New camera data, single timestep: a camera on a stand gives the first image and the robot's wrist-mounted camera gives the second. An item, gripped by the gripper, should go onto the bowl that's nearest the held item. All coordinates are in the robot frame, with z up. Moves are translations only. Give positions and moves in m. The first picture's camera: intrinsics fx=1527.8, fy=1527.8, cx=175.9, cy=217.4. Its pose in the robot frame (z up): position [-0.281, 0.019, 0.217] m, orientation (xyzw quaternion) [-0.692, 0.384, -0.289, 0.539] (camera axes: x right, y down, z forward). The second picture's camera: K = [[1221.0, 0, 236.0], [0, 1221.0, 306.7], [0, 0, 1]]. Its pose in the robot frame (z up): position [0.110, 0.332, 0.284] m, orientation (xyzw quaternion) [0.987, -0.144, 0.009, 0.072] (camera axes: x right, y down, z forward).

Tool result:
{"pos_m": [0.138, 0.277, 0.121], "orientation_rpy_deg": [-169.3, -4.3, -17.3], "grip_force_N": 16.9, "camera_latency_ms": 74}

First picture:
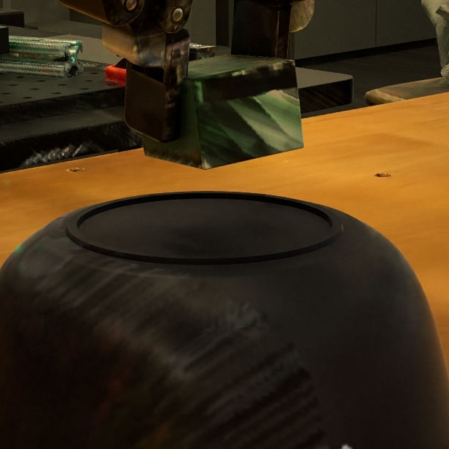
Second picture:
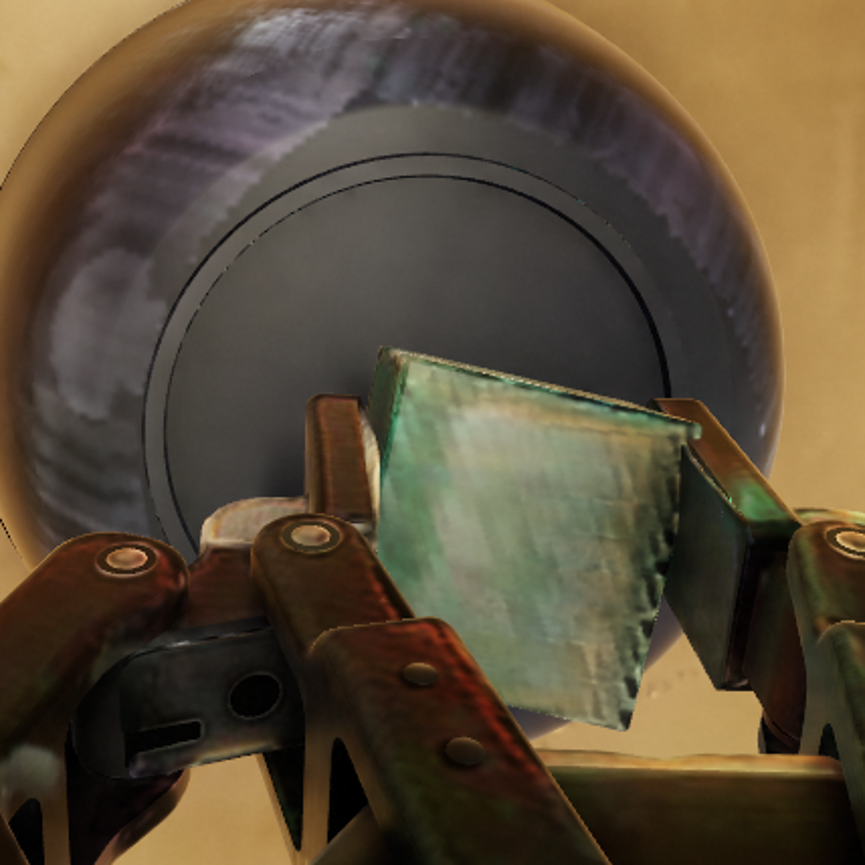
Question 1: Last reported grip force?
16.9 N
